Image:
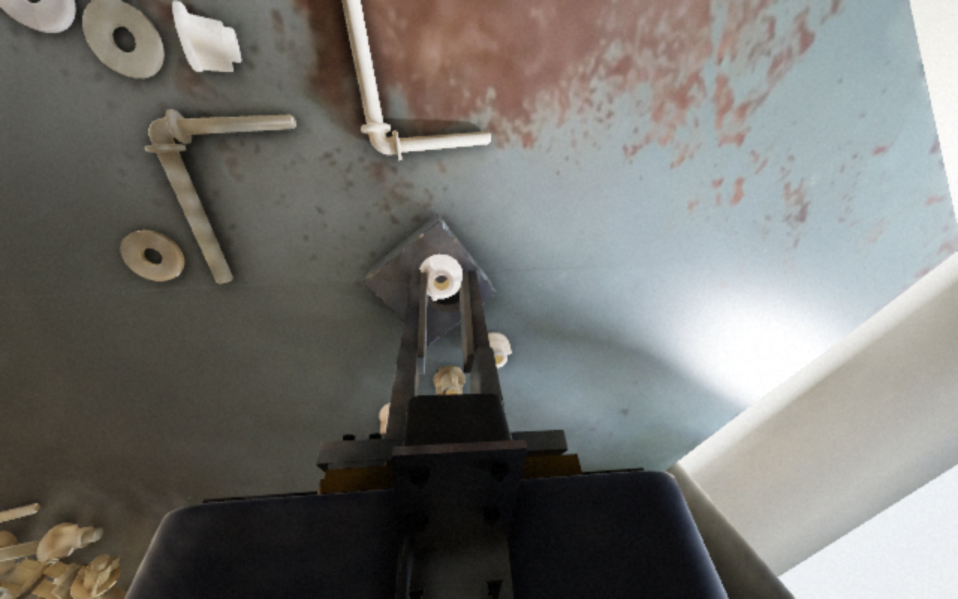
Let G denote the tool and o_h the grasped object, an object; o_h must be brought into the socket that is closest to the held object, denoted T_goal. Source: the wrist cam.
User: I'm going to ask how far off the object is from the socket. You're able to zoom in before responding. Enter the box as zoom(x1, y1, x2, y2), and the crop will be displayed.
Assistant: zoom(390, 180, 540, 330)
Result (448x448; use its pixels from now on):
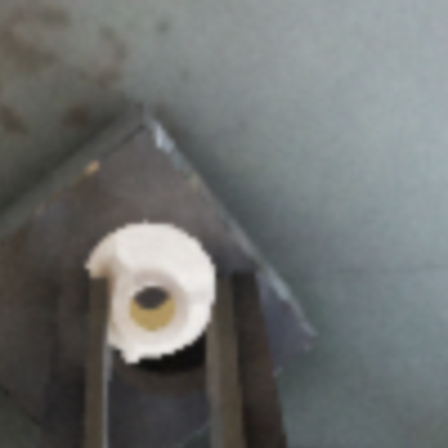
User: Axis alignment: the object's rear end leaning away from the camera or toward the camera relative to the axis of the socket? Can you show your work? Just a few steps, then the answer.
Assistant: If it were straight, the object would be seen about 18° from end-on
It's seen about 11° from end-on
Its rear end leans 18 - 11 = 7° toward the camera, so its leading end points away from the camera
=> Toward
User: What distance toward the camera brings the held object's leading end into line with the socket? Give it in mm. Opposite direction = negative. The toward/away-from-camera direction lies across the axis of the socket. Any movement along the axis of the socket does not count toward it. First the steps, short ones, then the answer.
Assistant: Leading end at [149, 288], socket at [172, 330]
Gap along the axis ≈ 5.4 mm
Pushed straight in, it lands at [148, 280]
Its miss has a component of 53.6 px toward the camera
Scale that way ≈ 5.01 px/mm
Offset = 53.6 / 5.01 = 10.7 mm
=> -10.7
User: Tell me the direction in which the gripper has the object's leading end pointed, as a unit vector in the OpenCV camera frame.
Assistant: [-0.14, -0.25, 0.96]
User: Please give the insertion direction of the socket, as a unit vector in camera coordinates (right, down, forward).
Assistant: [-0.15, -0.38, 0.91]
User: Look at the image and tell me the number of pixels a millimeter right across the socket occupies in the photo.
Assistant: 5.2
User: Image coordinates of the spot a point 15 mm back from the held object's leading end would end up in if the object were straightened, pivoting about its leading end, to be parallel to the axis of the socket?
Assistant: [153, 316]
